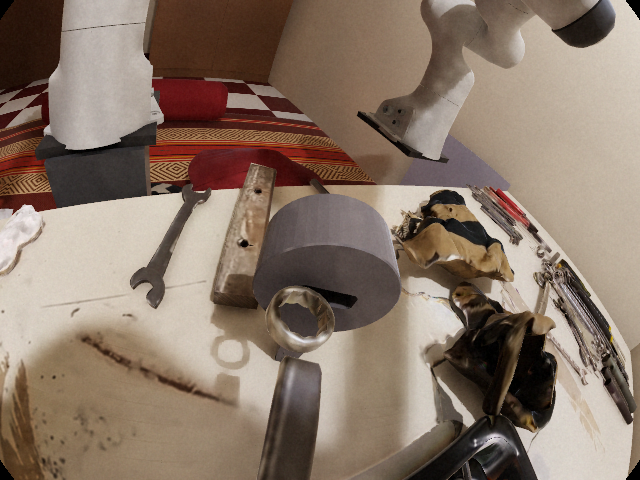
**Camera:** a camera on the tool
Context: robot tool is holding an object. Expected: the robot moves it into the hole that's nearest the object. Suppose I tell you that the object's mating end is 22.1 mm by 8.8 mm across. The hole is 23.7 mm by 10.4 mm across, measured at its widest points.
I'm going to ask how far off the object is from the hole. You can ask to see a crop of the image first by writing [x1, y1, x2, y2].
[140, 160, 460, 480]
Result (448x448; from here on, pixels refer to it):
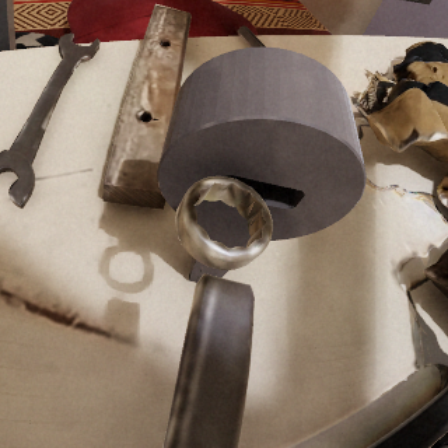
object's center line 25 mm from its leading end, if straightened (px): (223, 278)
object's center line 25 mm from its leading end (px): (213, 277)
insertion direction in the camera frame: [0.03, -0.68, 0.73]
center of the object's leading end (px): (231, 184)
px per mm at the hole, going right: 3.6
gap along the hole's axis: 5 mm
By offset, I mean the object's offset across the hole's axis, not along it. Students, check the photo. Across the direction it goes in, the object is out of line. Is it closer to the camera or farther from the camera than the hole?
Closer
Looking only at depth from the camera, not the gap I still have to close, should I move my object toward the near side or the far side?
Toward the far side.
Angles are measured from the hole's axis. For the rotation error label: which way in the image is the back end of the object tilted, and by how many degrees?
Left, 5°
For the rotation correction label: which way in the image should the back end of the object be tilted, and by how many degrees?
Right, 5°
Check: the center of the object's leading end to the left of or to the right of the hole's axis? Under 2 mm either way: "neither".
left
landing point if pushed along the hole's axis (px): (232, 168)
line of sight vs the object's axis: 55 degrees
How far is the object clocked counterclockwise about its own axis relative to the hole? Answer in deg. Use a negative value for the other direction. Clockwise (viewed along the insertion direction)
-5
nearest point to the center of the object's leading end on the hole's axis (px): (261, 209)
